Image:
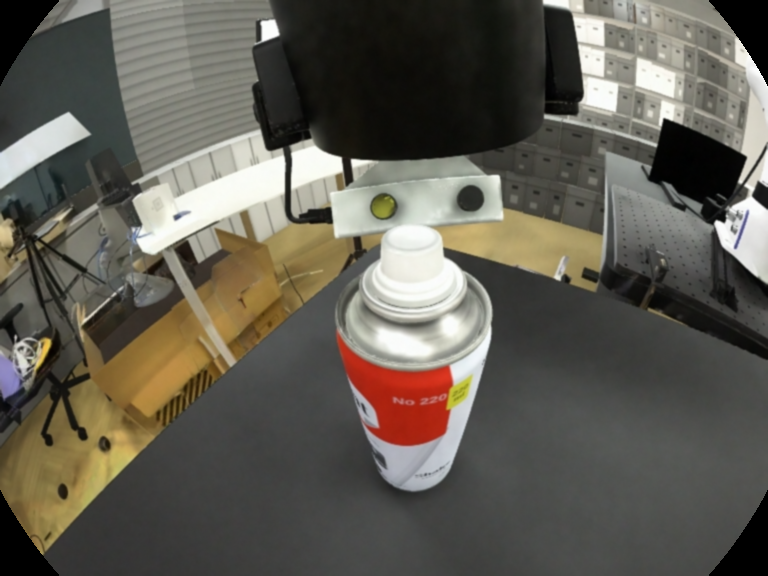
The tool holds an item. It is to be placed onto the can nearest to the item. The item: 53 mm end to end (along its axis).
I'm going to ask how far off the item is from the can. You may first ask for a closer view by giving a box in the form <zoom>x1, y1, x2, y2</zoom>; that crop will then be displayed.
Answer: <zoom>210, 0, 600, 390</zoom>
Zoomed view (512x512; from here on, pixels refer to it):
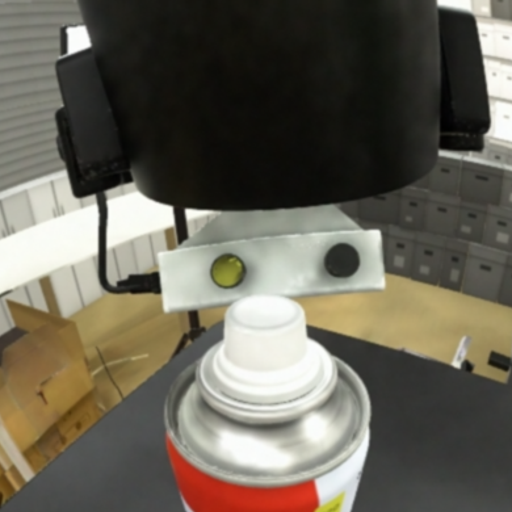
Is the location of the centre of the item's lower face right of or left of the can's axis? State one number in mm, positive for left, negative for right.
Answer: -5
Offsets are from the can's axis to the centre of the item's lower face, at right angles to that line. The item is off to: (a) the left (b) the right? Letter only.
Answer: b
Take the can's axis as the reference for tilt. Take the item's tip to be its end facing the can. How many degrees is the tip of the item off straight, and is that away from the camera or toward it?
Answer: 12.6°, away from the camera
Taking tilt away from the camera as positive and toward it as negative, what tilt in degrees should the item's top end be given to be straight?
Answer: +12.6°
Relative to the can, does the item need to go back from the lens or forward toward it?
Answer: Forward toward the lens, 1 mm.
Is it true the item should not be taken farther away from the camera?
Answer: Yes
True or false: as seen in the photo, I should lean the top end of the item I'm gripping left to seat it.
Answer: False
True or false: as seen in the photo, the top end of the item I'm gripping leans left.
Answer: True
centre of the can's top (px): (264, 310)
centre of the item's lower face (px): (283, 145)
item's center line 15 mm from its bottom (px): (270, 63)
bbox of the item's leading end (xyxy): [135, 112, 436, 212]
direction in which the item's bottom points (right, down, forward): [0.18, 0.62, 0.76]
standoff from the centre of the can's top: 33 mm
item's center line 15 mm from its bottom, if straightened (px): (278, 63)
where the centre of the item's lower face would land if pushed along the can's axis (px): (287, 308)
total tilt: 13.6°
